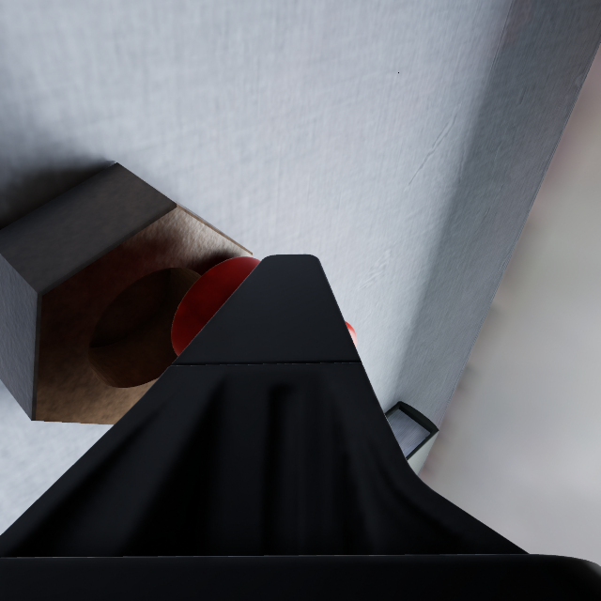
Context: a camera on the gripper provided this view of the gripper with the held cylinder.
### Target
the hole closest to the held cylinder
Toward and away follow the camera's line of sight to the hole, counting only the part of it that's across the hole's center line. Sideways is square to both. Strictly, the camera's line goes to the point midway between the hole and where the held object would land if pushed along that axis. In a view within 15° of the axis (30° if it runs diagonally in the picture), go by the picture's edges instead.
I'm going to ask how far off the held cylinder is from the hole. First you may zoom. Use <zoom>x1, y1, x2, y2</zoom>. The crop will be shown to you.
<zoom>0, 140, 350, 490</zoom>
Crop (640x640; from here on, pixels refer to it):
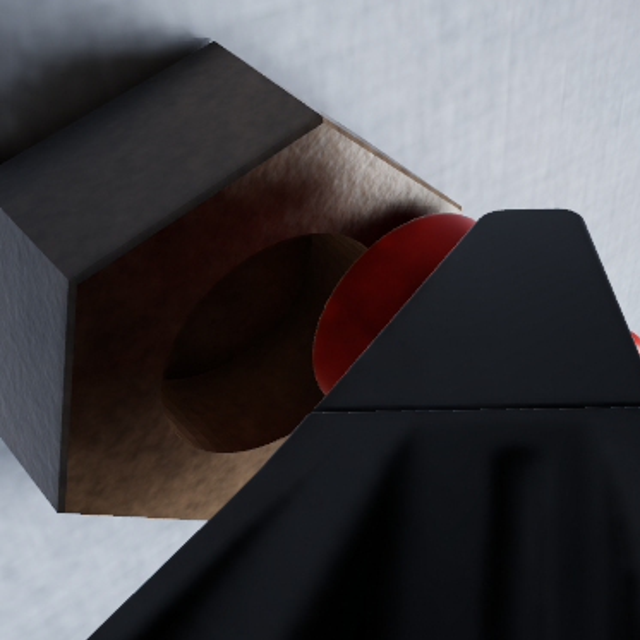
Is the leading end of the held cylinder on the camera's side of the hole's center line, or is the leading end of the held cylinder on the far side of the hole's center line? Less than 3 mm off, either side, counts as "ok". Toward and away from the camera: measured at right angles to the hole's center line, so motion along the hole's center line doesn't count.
far side
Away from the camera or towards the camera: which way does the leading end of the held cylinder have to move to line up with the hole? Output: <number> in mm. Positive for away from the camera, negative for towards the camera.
-9.5
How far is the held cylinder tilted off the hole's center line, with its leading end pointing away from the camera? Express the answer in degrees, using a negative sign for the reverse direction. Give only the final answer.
0
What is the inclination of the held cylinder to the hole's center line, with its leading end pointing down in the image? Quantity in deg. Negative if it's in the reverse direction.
-1
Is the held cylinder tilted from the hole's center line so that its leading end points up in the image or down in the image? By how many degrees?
up, 1 degree
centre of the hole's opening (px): [283, 346]
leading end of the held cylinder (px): [404, 309]
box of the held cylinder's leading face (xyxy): [307, 208, 488, 404]
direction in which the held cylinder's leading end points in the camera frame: [-0.71, -0.51, 0.49]
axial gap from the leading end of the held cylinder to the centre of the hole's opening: 2.5 mm
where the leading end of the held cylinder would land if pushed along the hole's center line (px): [391, 299]
